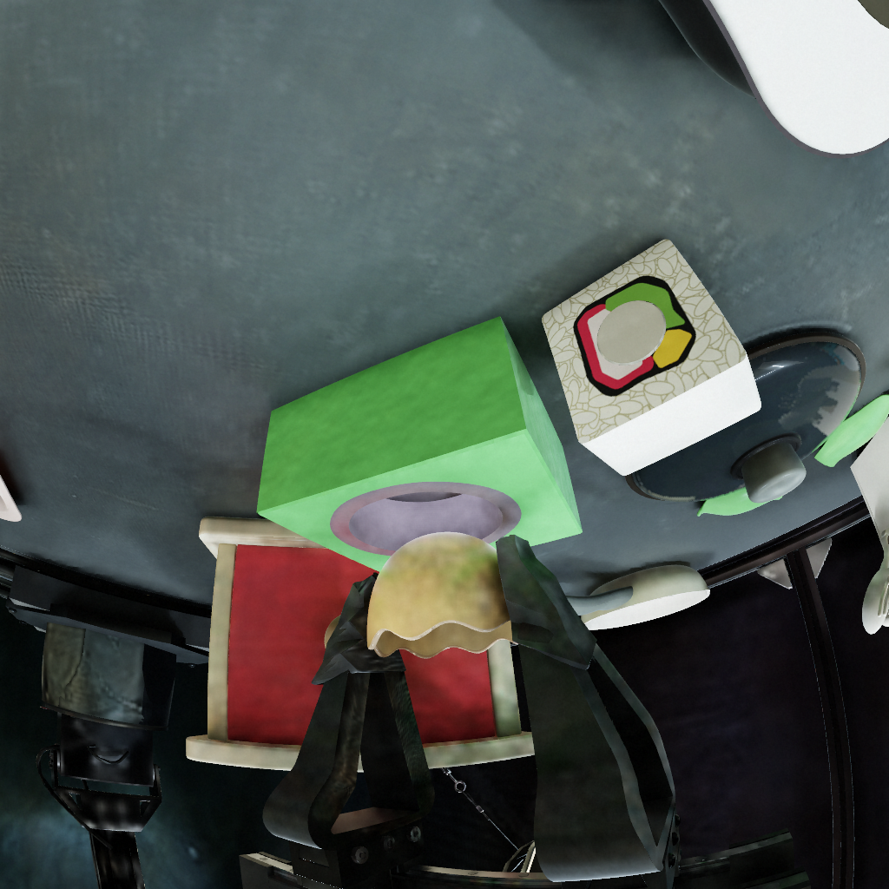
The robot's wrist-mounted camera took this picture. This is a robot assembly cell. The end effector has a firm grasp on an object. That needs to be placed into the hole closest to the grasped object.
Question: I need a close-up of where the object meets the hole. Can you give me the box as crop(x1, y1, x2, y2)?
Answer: crop(260, 380, 620, 740)
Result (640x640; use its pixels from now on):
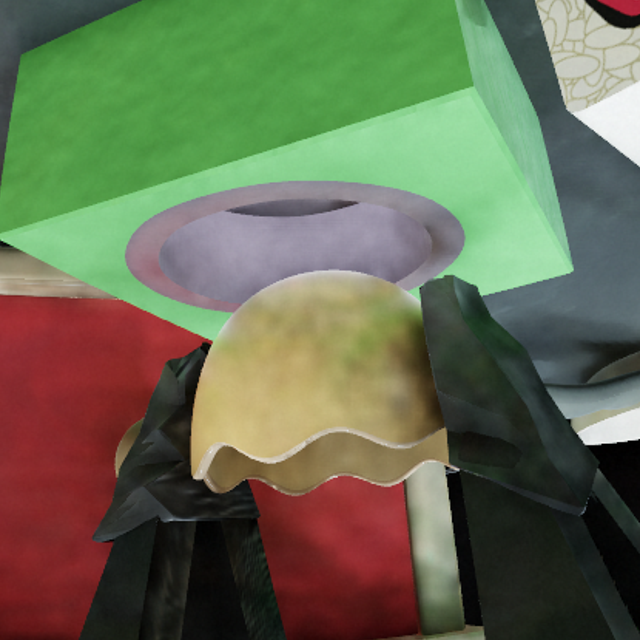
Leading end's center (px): [322, 280]
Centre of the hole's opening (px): [295, 260]
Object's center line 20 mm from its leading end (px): [333, 404]
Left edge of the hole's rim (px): [160, 268]
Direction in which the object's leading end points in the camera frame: [-0.08, -0.83, 0.55]
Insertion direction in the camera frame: [-0.08, -0.84, 0.54]
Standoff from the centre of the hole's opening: 3 mm
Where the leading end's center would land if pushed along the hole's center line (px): [321, 263]
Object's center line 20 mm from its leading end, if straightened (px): [332, 404]

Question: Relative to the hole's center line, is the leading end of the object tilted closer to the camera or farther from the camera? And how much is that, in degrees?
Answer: 1° farther

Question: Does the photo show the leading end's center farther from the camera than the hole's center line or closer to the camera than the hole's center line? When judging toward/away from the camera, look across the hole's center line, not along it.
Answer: Farther

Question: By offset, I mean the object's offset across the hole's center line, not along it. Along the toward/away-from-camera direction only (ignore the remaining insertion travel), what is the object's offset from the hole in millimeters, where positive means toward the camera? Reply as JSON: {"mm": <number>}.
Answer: {"mm": -2}
